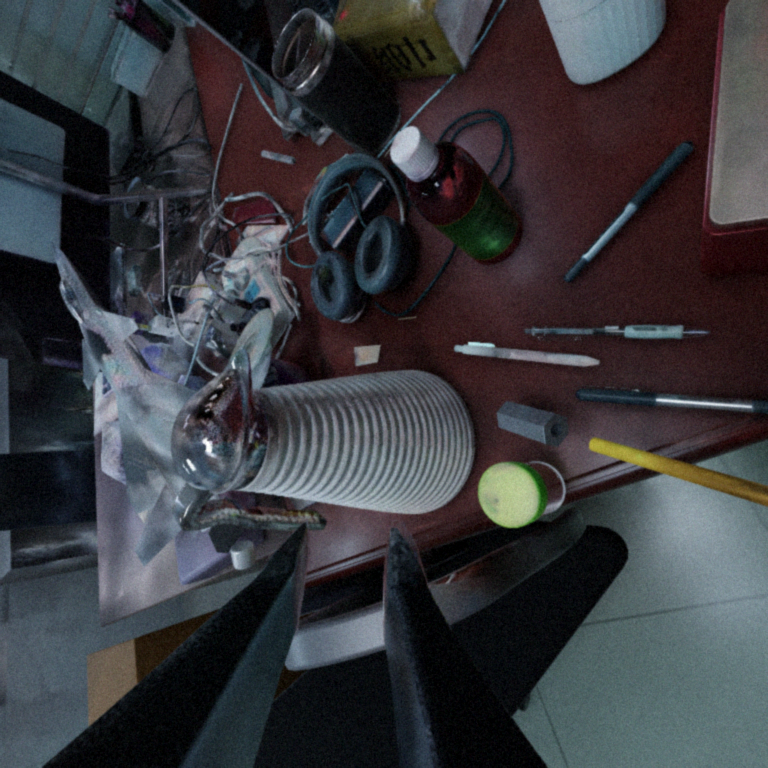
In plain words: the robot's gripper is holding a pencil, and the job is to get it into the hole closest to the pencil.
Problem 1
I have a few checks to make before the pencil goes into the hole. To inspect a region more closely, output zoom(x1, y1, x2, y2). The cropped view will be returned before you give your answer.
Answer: zoom(500, 360, 650, 510)
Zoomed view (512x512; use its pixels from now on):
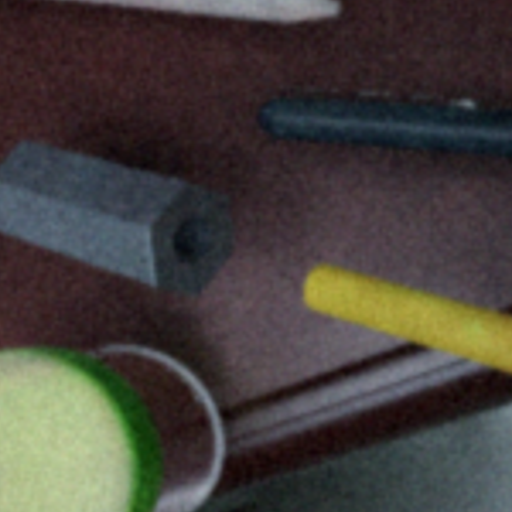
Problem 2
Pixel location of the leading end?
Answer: (320, 287)
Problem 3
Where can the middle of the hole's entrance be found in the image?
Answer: (192, 239)
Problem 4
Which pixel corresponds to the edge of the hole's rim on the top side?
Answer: (199, 215)
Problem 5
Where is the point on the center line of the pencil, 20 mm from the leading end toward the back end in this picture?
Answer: (419, 316)
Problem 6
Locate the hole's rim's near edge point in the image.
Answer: (174, 234)
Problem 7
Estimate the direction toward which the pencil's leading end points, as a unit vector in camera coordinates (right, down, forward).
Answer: [-0.42, -0.13, 0.90]
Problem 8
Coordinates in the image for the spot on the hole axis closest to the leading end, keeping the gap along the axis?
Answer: (322, 279)
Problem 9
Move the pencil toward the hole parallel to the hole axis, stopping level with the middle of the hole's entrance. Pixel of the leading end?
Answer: (190, 246)
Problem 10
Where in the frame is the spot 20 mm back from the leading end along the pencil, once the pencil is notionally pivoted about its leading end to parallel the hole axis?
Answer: (417, 317)
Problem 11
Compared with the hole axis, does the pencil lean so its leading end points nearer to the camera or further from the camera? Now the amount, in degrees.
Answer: 1 degree nearer
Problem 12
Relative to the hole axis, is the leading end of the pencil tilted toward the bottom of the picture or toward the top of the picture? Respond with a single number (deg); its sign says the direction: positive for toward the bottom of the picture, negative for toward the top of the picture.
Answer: 0
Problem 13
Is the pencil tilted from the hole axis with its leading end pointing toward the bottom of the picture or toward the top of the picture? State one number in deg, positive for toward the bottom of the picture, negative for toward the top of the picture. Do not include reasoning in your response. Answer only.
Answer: 0
